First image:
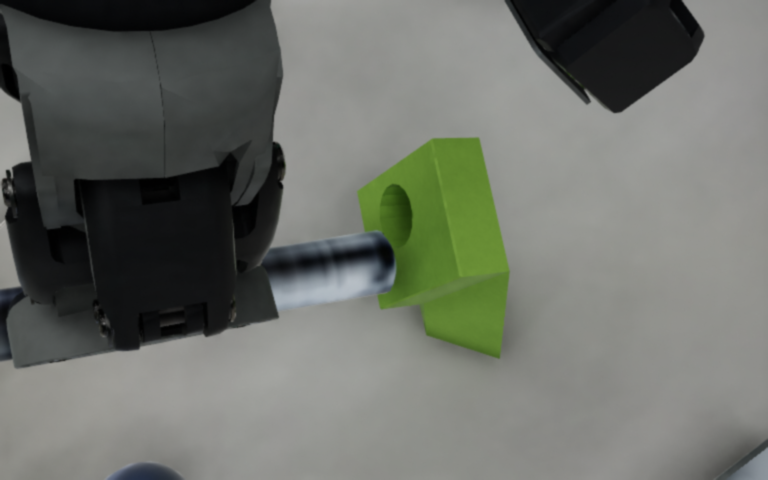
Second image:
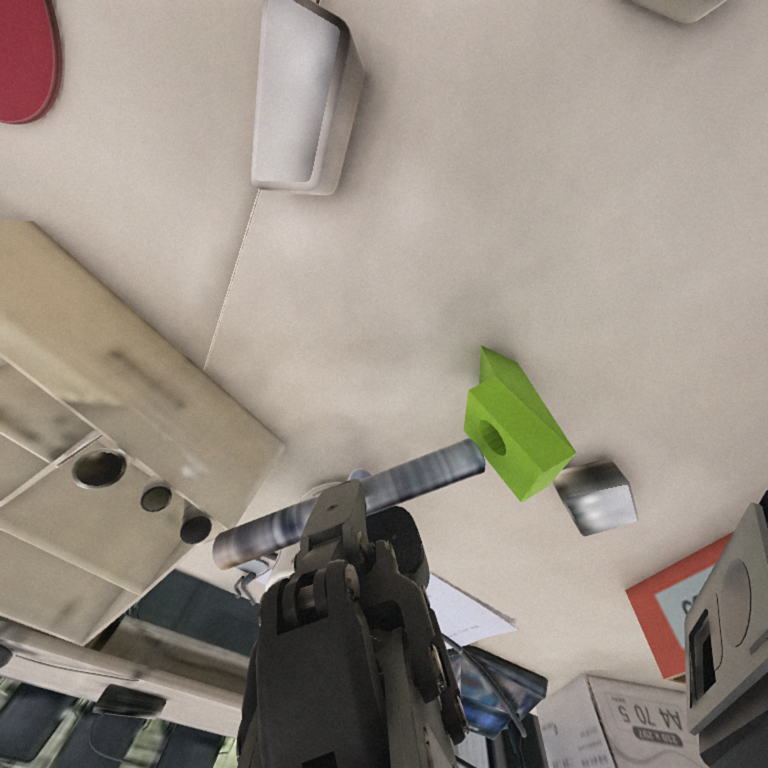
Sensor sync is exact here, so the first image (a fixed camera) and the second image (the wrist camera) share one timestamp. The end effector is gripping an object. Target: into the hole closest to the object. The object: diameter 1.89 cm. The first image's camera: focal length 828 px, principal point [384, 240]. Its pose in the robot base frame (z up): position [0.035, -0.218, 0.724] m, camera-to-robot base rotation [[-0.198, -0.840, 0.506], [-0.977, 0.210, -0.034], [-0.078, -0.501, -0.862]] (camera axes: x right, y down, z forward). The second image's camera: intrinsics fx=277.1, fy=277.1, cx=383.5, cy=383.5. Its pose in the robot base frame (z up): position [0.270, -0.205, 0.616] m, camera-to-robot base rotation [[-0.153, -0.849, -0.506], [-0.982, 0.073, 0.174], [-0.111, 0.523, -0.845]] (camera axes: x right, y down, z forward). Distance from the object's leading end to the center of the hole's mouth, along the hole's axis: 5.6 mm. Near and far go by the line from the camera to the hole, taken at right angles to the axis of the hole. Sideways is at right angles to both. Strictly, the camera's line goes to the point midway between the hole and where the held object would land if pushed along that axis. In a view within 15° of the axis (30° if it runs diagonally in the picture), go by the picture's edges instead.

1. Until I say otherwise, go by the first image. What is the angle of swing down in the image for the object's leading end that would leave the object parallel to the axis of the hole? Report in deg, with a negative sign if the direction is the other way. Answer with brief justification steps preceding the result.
Leading end at [387, 260]
50 mm back along its center line: [223, 288]
If it were straight, that would be at [229, 277]
The difference has a component of 11.1 px down in the image
At about 3.62 px/mm, that's 11.1 / 3.62 = 3.1 mm
Its tail end leans asin(3.1 / 50) = 4° that way, so its leading end points up in the image
Final answer: 4
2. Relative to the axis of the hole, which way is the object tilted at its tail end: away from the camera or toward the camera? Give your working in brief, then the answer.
If it were straight, the object would be seen about 60° from end-on
It's seen about 68° from end-on
Its tail end leans 68 - 60 = 8° away from the camera, so its leading end points toward the camera
Final answer: away
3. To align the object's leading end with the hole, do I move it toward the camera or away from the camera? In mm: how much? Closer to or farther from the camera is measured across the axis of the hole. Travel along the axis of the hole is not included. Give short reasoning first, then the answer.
The first image: leading end at [387, 260], hole at [395, 215]
The second image: leading end at [478, 453], hole at [491, 437]
Let g be the gap along the axis, d the offset away from the first image's camera, and s the offset downward in the first image
s ≈ 13.4 mm
In the first image it looks 3.4 mm out along the axis: 0.86 g + 0.51 d - 0.02 s = 3.4
In the second image it looks 3.9 mm across the axis (down is positive): -0.99 d + 0.12 s = 3.9
Solving: g = 5.6 mm, d = -2.3 mm
Final answer: away, 2.3 mm
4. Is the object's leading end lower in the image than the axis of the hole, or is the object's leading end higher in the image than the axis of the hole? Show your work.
Leading end at [387, 260], hole at [395, 215]
Gap along the axis ≈ 5.6 mm
Pushed straight in, it lands at [403, 258]
Its miss has a component of 43.5 px down in the image
Scale that way ≈ 3.26 px/mm
Offset = 43.5 / 3.26 = 13.3 mm
Final answer: lower
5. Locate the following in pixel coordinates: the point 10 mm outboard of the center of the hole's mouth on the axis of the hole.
[367, 218]
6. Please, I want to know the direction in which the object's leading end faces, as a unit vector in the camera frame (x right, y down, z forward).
[0.92, -0.14, 0.37]
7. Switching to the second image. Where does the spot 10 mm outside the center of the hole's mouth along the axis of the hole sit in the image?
[475, 446]
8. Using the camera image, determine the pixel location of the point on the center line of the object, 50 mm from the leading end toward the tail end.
[391, 487]
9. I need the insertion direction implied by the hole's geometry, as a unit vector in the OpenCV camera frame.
[0.89, -0.43, 0.16]
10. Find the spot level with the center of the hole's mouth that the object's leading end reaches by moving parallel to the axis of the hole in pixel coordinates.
[487, 448]
